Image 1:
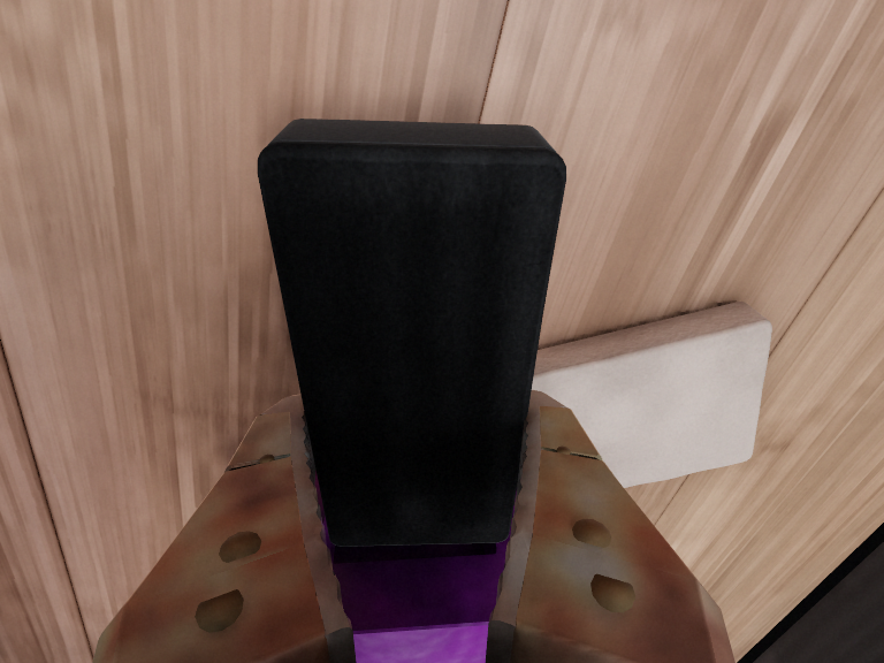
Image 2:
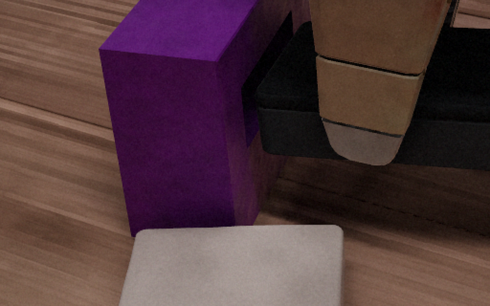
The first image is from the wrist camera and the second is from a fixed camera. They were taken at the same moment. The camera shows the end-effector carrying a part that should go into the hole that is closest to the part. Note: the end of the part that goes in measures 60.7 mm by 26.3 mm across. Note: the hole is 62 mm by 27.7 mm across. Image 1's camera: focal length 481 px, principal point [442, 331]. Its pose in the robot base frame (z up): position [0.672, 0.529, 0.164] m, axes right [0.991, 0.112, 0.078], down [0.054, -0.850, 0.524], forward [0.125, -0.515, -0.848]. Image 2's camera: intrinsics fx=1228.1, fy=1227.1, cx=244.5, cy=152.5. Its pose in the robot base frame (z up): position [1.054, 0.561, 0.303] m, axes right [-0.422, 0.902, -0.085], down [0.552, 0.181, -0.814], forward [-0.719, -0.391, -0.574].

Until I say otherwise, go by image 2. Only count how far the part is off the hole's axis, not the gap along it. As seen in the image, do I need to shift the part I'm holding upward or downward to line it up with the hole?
upward
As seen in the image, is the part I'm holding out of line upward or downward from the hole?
downward
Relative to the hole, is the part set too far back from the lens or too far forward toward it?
Too far forward toward the lens, 4 mm.
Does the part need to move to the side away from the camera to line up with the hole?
Yes
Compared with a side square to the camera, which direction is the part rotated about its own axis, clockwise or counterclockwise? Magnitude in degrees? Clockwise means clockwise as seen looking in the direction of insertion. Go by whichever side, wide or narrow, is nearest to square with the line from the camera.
Counterclockwise, 31°
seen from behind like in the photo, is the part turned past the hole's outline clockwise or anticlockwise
clockwise
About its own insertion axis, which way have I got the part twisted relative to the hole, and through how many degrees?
Clockwise, through 2 degrees.
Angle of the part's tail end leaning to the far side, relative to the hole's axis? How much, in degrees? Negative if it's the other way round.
-2
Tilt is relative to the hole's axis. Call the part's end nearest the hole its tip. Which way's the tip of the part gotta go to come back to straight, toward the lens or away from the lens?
Toward
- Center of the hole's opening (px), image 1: [408, 524]
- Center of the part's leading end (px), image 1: [420, 513]
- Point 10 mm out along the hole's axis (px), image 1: [407, 506]
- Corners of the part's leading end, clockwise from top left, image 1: [344, 485], [495, 482], [505, 544], [335, 549]
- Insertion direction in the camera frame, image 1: [-0.01, 0.85, 0.53]
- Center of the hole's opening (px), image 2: [270, 77]
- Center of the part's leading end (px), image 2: [280, 84]
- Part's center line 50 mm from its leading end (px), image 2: [406, 92]
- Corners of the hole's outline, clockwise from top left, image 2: [291, 8], [295, 67], [247, 149], [240, 88]
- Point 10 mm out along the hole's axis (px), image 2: [294, 79]
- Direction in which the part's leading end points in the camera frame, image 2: [-0.93, -0.08, 0.36]
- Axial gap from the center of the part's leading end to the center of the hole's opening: 6 mm
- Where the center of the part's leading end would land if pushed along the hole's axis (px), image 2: [266, 82]
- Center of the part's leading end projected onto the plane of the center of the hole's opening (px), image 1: [420, 524]
